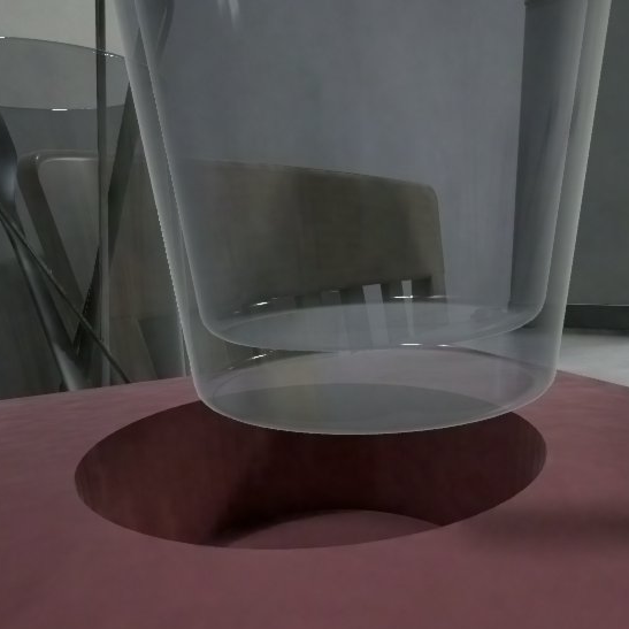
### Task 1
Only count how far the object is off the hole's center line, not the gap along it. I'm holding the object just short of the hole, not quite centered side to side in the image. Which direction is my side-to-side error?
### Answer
Rightward.
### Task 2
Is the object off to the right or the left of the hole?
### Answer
It's off to the right.
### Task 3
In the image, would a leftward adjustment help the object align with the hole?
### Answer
Yes
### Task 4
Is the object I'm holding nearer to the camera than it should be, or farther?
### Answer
It's farther than it should be.
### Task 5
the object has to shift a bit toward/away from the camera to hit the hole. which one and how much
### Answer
toward, 20.7 mm
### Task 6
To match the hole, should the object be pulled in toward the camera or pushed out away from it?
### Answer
Pulled in
